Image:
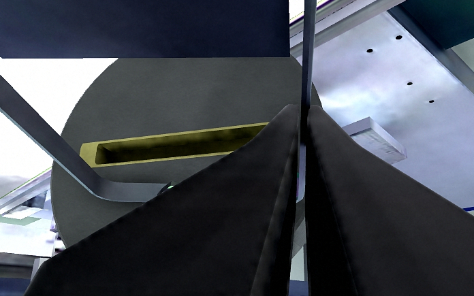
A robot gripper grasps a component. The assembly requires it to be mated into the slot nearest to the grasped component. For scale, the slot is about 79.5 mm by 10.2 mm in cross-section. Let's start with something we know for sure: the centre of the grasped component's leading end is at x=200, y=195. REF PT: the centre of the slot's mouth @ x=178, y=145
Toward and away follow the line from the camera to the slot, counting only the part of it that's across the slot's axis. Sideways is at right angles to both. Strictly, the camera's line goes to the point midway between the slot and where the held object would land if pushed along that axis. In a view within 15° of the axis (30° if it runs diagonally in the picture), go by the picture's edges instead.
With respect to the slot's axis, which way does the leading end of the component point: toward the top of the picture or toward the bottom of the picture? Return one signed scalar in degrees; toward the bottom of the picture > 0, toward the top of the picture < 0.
11
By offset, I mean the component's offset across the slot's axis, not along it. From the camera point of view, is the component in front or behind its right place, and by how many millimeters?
In front, 28.2 mm
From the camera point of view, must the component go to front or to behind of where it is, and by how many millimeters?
To behind, 28.2 mm
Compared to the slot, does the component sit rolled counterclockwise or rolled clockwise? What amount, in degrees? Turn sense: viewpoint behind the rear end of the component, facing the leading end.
clockwise, 2 degrees
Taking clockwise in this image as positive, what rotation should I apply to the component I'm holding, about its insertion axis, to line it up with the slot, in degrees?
-2°
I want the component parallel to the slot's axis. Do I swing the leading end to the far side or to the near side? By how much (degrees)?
near side, 5 degrees
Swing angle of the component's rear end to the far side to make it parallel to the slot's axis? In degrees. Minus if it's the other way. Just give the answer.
5
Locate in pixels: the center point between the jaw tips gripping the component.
x=302, y=125
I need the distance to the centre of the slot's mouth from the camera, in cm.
17.9 cm
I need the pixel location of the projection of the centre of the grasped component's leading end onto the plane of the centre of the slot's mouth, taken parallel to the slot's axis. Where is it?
x=209, y=201
